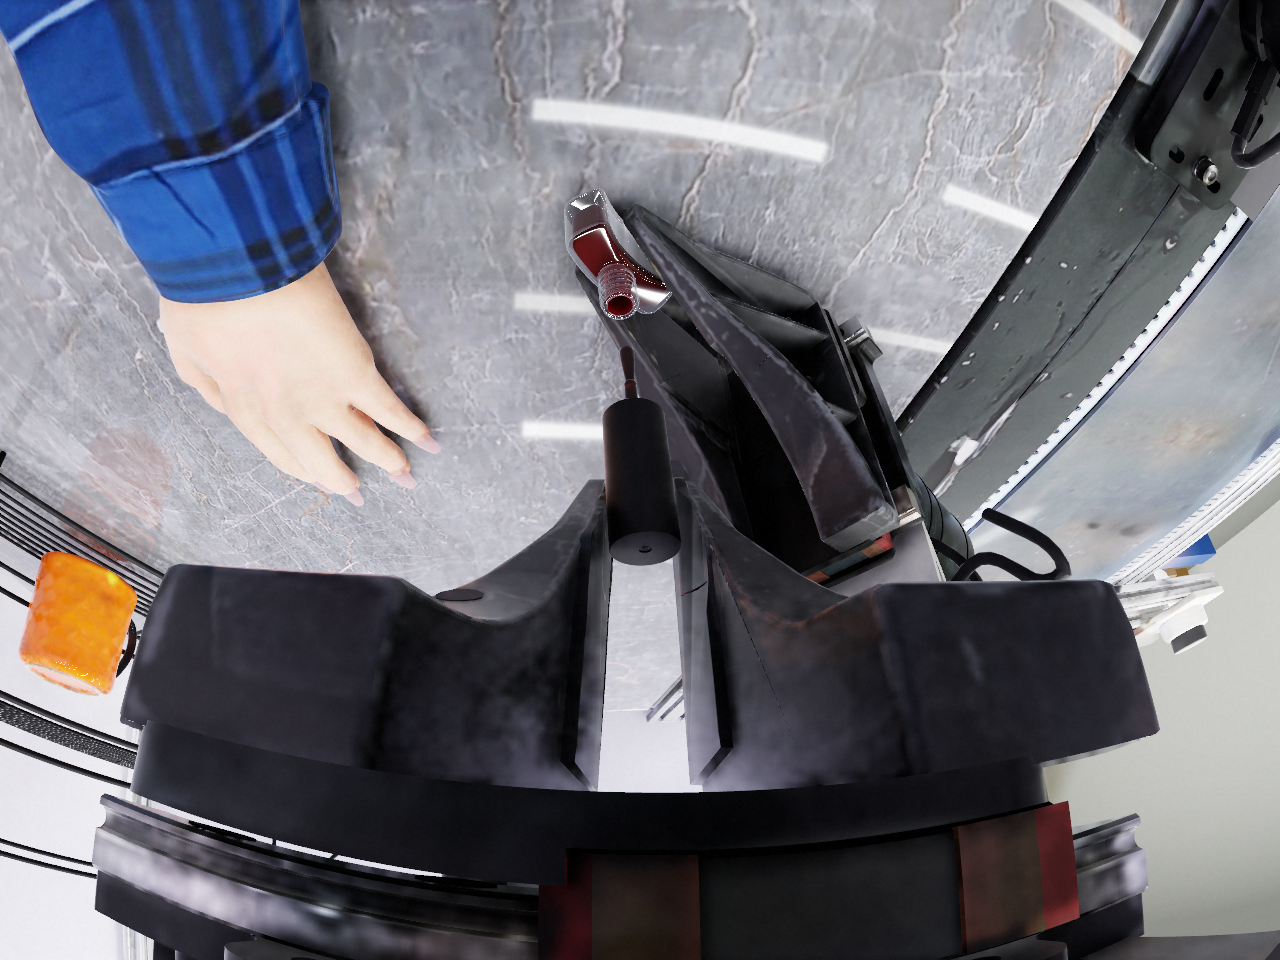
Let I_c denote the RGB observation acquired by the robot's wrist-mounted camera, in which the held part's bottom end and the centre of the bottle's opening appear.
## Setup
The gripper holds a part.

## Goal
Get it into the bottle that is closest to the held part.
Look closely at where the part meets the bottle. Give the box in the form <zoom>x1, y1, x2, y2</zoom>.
<zoom>520, 200, 720, 400</zoom>
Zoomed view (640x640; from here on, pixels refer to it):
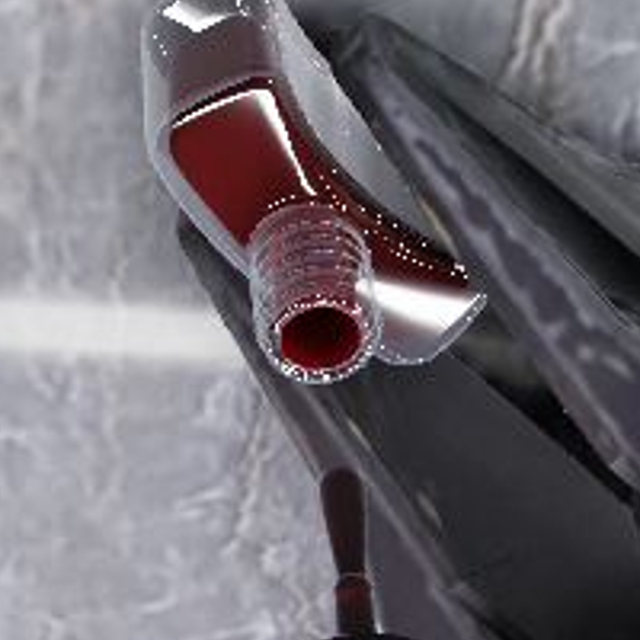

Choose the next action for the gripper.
Shift the part 3 mm to the far side. Then slide it straight in.

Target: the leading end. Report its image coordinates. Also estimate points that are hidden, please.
[340, 476]

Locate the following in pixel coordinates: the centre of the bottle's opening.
[320, 339]

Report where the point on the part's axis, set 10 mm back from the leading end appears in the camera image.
[348, 560]

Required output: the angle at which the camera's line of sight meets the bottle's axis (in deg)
39.0

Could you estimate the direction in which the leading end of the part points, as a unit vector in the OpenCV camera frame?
[-0.08, -0.81, 0.58]

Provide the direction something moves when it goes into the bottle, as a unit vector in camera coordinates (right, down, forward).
[-0.09, -0.82, 0.57]

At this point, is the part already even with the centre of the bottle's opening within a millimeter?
No

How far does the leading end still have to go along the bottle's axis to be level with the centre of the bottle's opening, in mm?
23 mm

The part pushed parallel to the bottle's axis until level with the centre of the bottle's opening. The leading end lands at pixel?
[322, 310]

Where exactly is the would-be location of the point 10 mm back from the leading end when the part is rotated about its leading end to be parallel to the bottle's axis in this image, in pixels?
[349, 561]
